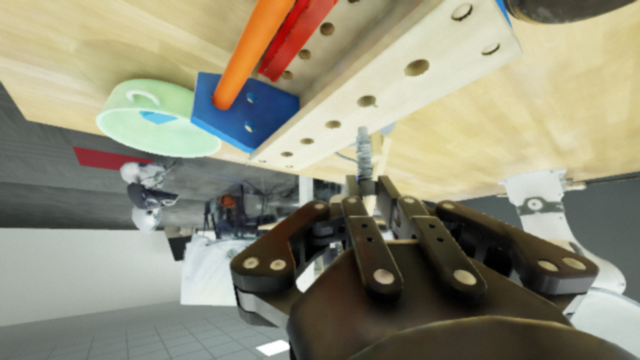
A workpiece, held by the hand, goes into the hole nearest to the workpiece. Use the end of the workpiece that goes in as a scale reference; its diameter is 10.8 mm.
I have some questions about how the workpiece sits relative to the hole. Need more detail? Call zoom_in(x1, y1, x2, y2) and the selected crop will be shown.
zoom_in(320, 70, 430, 180)
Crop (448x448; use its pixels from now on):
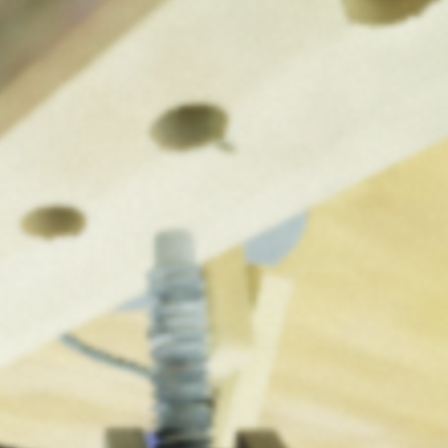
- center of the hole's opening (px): (189, 129)
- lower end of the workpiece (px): (173, 234)
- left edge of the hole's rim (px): (149, 135)
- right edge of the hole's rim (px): (229, 122)
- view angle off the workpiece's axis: 71°
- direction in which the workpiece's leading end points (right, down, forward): [-0.03, -0.99, 0.12]
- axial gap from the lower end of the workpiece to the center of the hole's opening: 18.5 mm
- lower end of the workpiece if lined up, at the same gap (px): (199, 218)
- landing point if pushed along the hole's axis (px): (165, 146)
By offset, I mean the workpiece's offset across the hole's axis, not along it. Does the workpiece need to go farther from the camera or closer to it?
Closer to the camera, by 4.4 mm.
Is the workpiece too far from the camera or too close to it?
Too far from the camera, by 4.4 mm.
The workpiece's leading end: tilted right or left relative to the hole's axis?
right
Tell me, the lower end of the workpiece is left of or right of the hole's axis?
left
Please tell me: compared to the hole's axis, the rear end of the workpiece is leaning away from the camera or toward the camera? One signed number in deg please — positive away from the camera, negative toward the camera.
9
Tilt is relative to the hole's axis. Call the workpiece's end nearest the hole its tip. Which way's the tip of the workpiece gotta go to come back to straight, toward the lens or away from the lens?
Away
